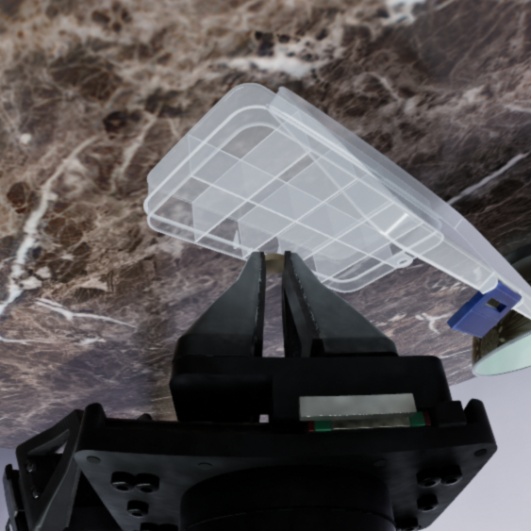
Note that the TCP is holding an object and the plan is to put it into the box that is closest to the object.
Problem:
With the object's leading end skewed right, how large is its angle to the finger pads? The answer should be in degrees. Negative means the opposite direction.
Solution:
0
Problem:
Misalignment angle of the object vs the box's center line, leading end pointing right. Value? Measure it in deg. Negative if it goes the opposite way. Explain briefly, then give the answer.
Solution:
Leading end at (273, 257)
10 mm back along its center line: (274, 279)
If it were straight, that would be at (277, 279)
The difference has a component of 3.7 px left
At about 2.52 px/mm, that's 3.7 / 2.52 = 1.5 mm
Its back end leans asin(1.5 / 10) = 9° that way, so its leading end points right
Answer: 9
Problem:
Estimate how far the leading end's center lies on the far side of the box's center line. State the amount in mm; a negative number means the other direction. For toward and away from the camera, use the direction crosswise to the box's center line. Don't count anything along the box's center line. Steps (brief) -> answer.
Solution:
Leading end at (273, 257), box at (289, 249)
Gap along the axis ≈ 4.8 mm
Pushed straight in, it lands at (271, 247)
Its miss has a component of 4.8 px to the near side
Scale that way ≈ 1.23 px/mm
Offset = 4.8 / 1.23 = 3.9 mm
Answer: -3.9
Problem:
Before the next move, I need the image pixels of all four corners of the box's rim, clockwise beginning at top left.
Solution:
(244, 258), (295, 222), (334, 239), (284, 271)
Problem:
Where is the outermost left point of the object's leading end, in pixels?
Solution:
(259, 258)
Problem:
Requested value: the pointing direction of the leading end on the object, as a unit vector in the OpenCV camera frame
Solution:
[-0.01, -0.88, 0.48]
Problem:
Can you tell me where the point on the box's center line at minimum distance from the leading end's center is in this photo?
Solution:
(291, 258)
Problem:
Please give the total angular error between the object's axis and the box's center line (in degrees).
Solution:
9°
